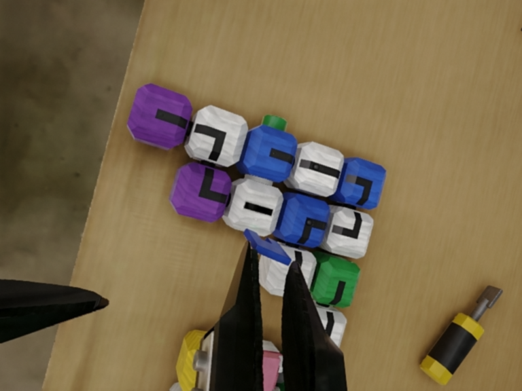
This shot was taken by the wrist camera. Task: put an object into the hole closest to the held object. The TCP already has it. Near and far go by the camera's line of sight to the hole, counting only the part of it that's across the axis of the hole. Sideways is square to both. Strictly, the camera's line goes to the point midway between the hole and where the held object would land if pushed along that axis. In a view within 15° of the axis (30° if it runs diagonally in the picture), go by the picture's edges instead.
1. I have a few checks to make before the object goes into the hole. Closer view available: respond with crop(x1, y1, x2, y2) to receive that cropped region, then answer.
crop(170, 150, 300, 280)
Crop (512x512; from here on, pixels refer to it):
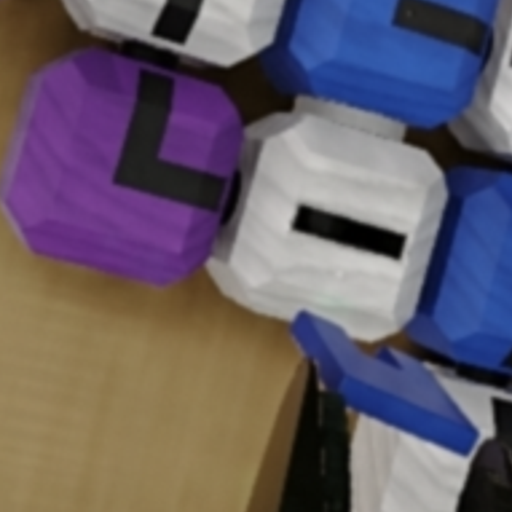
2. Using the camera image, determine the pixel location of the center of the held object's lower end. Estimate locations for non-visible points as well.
(350, 338)
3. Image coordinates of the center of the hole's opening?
(351, 232)
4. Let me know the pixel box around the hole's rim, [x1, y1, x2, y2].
[294, 204, 408, 258]
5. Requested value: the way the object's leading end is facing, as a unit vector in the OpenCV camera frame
[-0.26, -0.25, 0.93]
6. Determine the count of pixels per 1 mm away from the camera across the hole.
6.7
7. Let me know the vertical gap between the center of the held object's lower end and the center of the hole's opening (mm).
42.9 mm
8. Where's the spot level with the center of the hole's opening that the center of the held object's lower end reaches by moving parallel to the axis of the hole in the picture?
(255, 288)
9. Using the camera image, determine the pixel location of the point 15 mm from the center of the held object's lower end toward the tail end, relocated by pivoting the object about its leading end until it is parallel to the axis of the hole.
(396, 362)
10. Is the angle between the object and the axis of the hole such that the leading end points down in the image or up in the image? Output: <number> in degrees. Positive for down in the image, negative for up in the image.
-11
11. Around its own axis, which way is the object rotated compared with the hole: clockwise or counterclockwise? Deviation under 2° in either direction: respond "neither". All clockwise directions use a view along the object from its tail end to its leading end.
Clockwise
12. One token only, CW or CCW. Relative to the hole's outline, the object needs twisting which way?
CCW
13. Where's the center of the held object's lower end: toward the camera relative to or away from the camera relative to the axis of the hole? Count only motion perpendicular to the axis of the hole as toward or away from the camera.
Toward
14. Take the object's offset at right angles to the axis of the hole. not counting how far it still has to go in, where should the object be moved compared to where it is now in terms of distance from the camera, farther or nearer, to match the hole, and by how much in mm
farther, 10.0 mm
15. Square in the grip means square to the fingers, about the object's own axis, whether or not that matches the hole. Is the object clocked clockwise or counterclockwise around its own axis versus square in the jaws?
Clockwise
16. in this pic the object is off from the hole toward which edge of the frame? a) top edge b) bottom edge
b
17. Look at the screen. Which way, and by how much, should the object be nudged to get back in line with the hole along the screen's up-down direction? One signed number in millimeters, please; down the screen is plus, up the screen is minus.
-12.1 mm
